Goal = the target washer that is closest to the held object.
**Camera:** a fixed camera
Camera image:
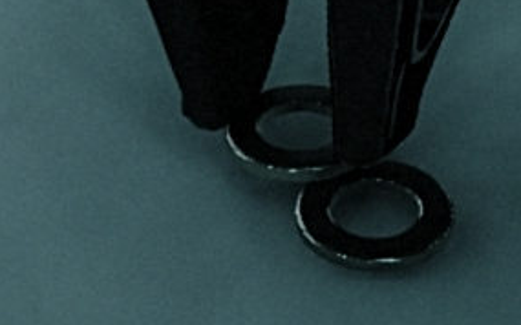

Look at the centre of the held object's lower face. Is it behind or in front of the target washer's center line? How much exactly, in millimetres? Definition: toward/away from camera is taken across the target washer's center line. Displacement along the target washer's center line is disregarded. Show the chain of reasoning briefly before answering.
Leading end at (301, 136), target washer at (374, 206)
Gap along the axis ≈ 2.9 mm
Pushed straight on, it lands at (301, 154)
Its miss has a component of 51.3 px away from the viewer
Scale that way ≈ 5.04 px/mm
Offset = 51.3 / 5.04 = 10.2 mm
Answer: behind, 10.2 mm

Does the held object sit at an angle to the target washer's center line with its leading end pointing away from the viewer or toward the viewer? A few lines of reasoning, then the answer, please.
Leading end at (301, 136)
10 mm back along its center line: (299, 70)
If it were straight, that would be at (300, 72)
The difference has a component of 2.2 px away from the viewer
At about 4.65 px/mm, that's 2.2 / 4.65 = 0.5 mm
Its rear end leans asin(0.5 / 10) = 3° that way, so its leading end points toward the viewer
Answer: toward
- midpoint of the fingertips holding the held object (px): (297, 129)
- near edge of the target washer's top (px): (375, 261)
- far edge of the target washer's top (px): (373, 156)
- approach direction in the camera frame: [0.06, 0.75, 0.66]
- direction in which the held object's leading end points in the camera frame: [0.07, 0.78, 0.63]
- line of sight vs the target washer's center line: 49°
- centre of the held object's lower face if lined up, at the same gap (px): (375, 188)
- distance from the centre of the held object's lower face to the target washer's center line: 13.8 mm
